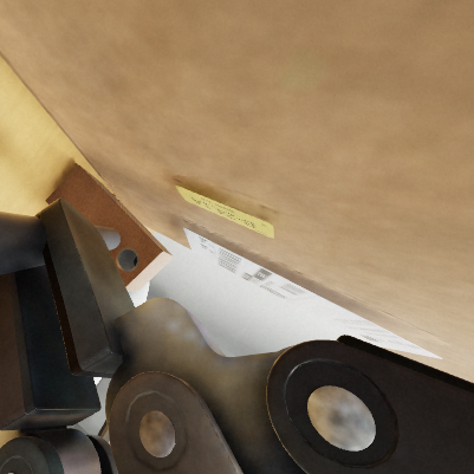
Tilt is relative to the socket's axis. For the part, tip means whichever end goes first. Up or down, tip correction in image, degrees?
Down 5°
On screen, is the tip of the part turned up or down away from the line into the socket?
up
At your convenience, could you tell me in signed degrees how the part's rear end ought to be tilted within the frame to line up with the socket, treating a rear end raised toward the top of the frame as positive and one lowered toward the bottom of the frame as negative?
+5°
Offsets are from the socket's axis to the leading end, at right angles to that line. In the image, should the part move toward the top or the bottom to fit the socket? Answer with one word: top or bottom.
bottom
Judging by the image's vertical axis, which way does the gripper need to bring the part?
Down
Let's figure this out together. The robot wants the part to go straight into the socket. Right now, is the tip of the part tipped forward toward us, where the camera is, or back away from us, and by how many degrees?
Back away from us, 11 degrees.
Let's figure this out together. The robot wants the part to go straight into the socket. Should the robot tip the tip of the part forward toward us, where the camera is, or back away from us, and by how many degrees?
Forward toward us, 11 degrees.
